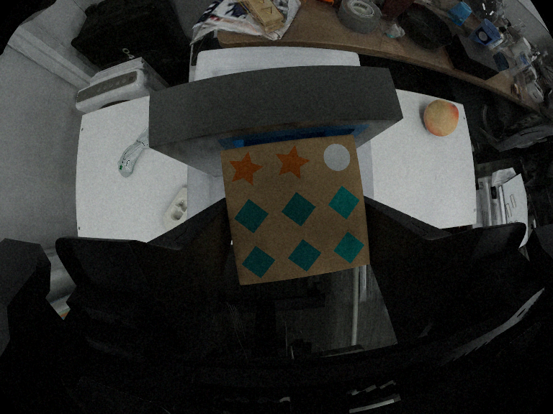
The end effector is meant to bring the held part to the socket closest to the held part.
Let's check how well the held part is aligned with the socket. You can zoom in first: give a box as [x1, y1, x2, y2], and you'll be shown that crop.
[120, 40, 400, 320]
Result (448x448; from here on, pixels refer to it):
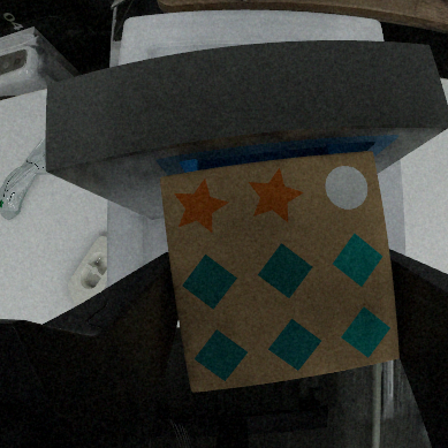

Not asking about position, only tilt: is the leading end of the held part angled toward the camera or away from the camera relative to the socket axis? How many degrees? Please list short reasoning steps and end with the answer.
If it were straight, the held part would be seen about 78° from end-on
It's seen about 78° from end-on
Its tail end leans 78 - 78 = 0°
Answer: 0°

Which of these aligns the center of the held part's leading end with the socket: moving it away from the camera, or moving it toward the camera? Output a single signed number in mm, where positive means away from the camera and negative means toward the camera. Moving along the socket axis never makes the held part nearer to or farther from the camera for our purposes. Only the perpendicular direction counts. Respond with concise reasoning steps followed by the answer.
Leading end at (263, 181), socket at (272, 173)
Gap along the axis ≈ 5.2 mm
Pushed straight in, it lands at (261, 166)
Its miss has a component of 7.8 px toward the camera
Scale that way ≈ 0.67 px/mm
Offset = 7.8 / 0.67 = 11.6 mm
Answer: 11.6
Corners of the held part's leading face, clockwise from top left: (158, 173), (374, 148), (327, 189), (190, 206)
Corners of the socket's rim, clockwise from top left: (177, 161), (378, 141), (331, 182), (201, 197)
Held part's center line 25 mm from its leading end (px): (273, 255)
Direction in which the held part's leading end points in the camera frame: [-0.13, -0.99, -0.02]
